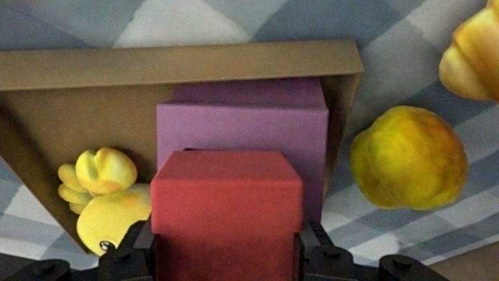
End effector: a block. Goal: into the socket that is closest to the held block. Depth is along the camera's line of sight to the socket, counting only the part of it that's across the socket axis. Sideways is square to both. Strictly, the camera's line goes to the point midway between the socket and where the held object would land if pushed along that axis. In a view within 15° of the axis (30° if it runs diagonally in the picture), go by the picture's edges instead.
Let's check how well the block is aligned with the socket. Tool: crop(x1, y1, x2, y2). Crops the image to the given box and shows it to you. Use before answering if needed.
crop(110, 50, 320, 260)
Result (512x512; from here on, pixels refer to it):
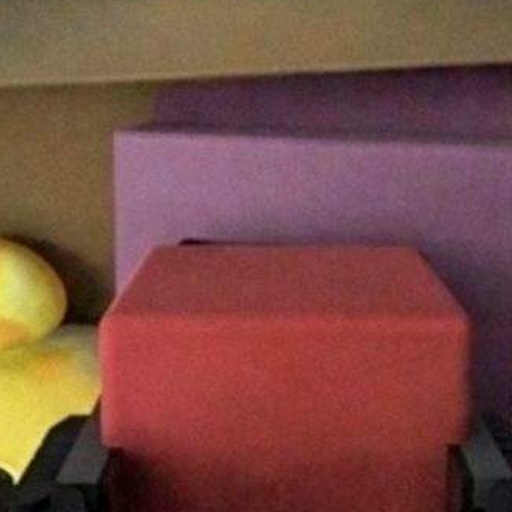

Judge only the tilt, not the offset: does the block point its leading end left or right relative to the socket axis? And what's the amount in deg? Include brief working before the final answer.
Leading end at (283, 375)
50 mm back along its center line: (286, 500)
If it were straight, that would be at (212, 503)
The difference has a component of 63.5 px right
At about 7.35 px/mm, that's 63.5 / 7.35 = 8.6 mm
Its back end leans asin(8.6 / 50) = 10° that way, so its leading end points left
So: 10° left

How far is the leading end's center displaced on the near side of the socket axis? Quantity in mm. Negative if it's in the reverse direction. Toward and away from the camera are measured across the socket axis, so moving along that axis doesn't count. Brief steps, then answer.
Leading end at (283, 375), socket at (297, 368)
Gap along the axis ≈ 15.6 mm
Pushed straight in, it lands at (297, 349)
Its miss has a component of 16.7 px to the near side
Scale that way ≈ 4.6 px/mm
Offset = 16.7 / 4.6 = 3.6 mm
So: 3.6

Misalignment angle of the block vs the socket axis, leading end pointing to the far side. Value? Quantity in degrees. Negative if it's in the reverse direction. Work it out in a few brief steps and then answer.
Leading end at (283, 375)
50 mm back along its center line: (286, 500)
If it were straight, that would be at (212, 503)
The difference has a component of 34.4 px to the near side
At about 6.65 px/mm, that's 34.4 / 6.65 = 5.2 mm
Its back end leans asin(5.2 / 50) = 6° that way, so its leading end points to the far side
So: 6

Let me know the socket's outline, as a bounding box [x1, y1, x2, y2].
[176, 237, 428, 496]

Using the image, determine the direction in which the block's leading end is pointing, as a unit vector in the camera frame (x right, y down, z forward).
[-0.07, -0.18, 0.98]

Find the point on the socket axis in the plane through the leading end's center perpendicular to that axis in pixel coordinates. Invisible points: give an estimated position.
(282, 396)

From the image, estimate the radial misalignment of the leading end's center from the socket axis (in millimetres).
4.0
